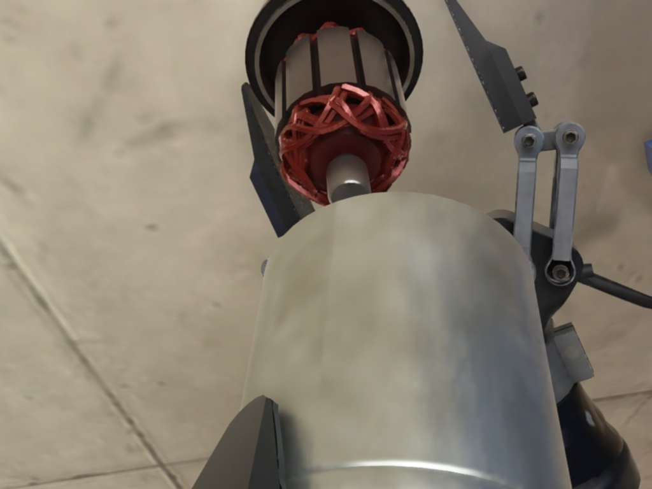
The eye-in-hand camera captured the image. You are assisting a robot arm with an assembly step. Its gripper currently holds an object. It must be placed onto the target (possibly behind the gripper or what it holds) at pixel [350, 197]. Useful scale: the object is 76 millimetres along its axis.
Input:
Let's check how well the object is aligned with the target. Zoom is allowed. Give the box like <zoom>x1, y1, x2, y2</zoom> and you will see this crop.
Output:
<zoom>230, 119, 600, 489</zoom>
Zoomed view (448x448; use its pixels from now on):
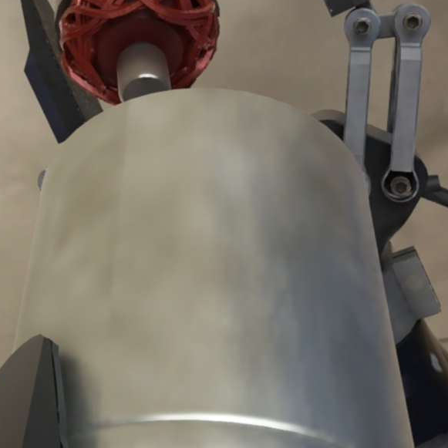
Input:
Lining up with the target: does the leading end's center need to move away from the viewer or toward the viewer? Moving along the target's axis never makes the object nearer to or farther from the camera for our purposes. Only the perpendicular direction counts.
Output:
Away
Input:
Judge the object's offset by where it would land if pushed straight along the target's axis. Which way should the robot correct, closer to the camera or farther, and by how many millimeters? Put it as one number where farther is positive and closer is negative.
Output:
+2.9 mm
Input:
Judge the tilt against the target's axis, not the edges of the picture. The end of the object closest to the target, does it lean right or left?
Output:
It leans right.
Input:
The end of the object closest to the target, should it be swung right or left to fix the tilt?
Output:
It should be swung left.
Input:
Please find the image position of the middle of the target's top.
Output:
(145, 94)
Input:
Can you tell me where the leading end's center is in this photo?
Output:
(201, 212)
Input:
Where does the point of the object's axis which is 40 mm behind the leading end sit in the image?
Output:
(200, 409)
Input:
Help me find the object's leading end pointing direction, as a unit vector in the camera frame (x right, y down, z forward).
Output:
[0.07, -0.69, 0.72]
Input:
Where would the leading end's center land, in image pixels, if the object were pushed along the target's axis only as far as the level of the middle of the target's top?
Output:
(179, 79)
